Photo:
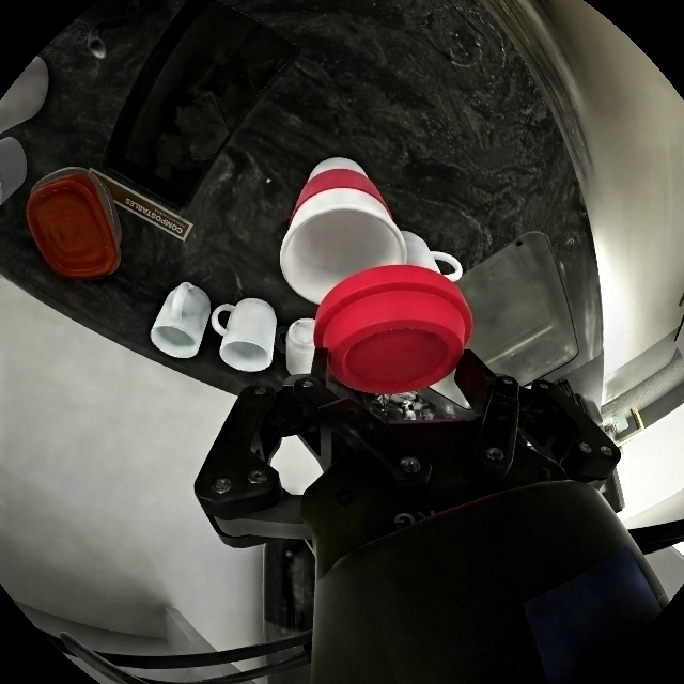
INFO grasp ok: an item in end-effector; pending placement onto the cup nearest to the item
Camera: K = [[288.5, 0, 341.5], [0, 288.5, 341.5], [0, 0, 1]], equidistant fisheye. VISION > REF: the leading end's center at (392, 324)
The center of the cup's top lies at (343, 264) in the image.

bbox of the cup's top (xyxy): [280, 206, 406, 308]
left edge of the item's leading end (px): (317, 332)
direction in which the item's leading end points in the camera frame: [0.00, -0.80, 0.60]
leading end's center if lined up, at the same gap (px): (347, 312)
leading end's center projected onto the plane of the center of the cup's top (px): (382, 276)
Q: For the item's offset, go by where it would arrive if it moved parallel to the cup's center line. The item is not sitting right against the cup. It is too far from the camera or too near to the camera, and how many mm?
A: Too far from the camera, by 15.9 mm.
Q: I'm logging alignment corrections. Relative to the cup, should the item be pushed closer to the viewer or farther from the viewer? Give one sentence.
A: It should be pushed closer to the viewer.
